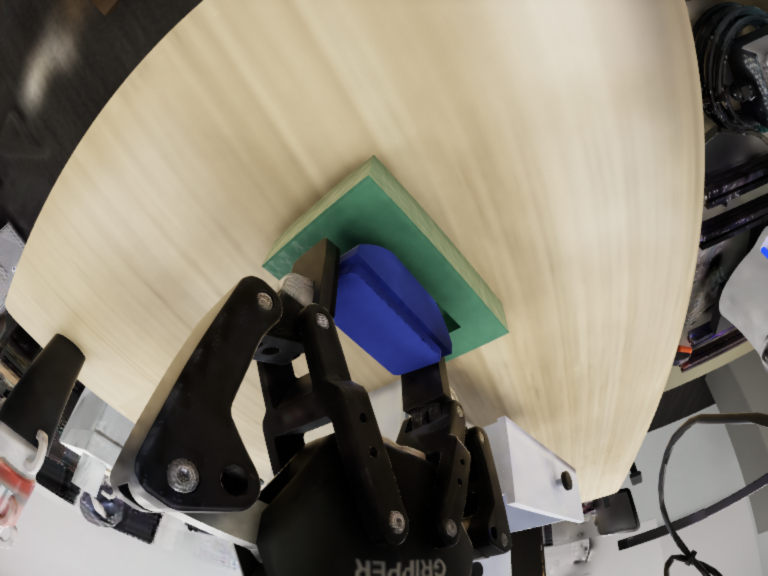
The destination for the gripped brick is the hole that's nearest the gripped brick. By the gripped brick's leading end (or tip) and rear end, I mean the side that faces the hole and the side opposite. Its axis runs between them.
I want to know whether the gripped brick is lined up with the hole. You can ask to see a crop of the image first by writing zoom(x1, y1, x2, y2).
zoom(200, 100, 520, 420)
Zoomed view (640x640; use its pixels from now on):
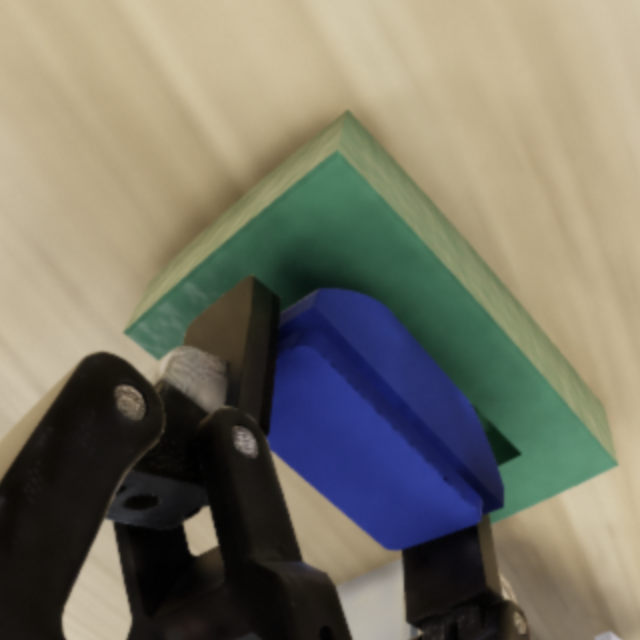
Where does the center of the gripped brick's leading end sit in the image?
(372,384)
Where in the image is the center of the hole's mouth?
(396,412)
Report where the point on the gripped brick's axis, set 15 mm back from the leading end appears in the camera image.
(361,431)
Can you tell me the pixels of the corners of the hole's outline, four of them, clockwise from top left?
(255,364), (359,292), (522,454), (423,502)
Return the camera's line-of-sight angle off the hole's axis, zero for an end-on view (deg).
44
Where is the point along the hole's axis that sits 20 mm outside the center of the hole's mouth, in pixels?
(392,474)
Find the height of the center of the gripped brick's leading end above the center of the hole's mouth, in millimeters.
4.8
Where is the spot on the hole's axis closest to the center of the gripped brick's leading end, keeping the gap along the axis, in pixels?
(395,426)
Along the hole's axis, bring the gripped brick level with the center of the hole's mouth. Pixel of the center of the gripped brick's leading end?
(373,370)
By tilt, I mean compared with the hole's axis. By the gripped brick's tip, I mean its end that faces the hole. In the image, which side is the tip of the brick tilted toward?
Right
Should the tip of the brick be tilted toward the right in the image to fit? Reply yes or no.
no
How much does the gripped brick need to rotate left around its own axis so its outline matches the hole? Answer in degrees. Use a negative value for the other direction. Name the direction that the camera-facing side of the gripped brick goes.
2
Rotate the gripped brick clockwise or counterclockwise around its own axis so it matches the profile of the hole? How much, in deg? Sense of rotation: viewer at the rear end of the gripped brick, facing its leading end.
2° counterclockwise
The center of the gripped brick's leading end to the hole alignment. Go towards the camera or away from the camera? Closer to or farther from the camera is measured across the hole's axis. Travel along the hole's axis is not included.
Away
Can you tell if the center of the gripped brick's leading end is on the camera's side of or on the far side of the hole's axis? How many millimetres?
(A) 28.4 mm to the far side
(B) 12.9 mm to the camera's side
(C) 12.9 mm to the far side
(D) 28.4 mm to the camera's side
B
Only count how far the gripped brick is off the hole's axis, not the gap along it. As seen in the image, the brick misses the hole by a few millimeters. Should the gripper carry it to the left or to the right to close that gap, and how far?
To the right, 6.1 mm
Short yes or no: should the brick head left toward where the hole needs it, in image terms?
No
